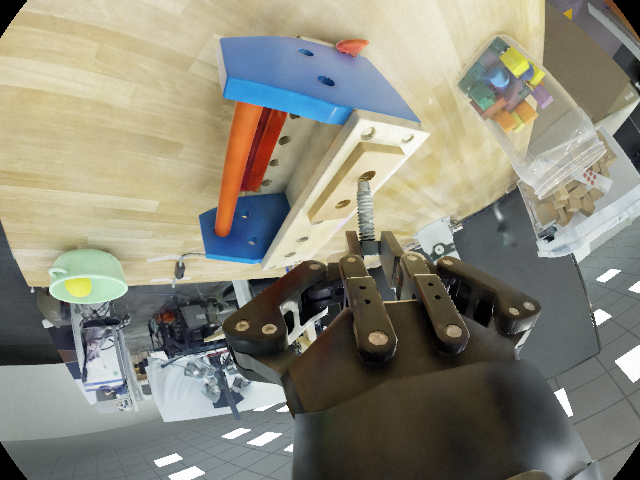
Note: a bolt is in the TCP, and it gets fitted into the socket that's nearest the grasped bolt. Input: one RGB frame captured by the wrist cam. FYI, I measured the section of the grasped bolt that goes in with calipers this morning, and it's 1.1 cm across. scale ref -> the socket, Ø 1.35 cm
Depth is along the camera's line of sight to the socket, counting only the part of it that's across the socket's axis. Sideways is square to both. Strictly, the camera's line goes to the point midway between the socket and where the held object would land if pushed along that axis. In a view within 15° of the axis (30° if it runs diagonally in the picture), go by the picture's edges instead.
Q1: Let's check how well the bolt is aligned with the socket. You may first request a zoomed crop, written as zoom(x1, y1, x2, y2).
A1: zoom(330, 150, 430, 250)
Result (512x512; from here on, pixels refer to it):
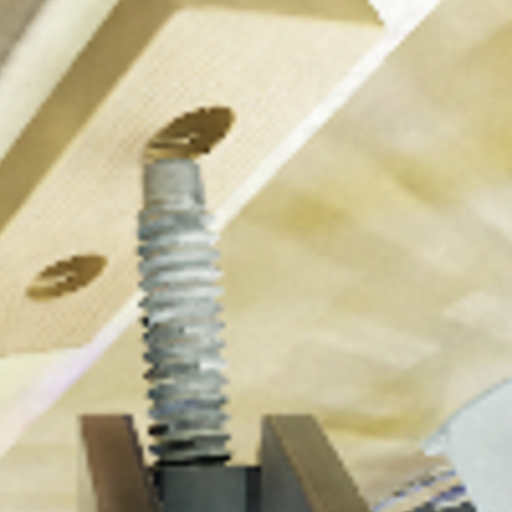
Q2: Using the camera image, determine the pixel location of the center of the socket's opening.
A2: (191, 136)
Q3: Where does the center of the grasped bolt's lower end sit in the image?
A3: (170, 165)
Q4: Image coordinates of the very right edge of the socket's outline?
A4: (235, 114)
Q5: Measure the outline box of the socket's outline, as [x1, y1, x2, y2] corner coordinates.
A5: [147, 106, 235, 165]
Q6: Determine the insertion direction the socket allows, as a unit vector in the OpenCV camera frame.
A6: [-0.34, -0.89, 0.31]
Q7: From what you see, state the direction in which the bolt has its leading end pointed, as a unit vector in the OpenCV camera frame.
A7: [-0.04, -0.99, 0.10]
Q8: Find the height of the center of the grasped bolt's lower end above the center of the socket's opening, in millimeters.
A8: 3.8
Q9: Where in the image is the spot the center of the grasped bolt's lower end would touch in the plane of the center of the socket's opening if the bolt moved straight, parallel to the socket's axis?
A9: (159, 143)
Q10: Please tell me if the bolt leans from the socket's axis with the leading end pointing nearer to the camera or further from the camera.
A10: Nearer
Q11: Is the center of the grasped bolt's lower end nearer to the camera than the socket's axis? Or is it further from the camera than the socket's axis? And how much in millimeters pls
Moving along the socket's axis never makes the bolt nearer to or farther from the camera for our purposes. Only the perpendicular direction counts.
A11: 2.4 mm nearer
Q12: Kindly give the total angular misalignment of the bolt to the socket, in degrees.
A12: 22
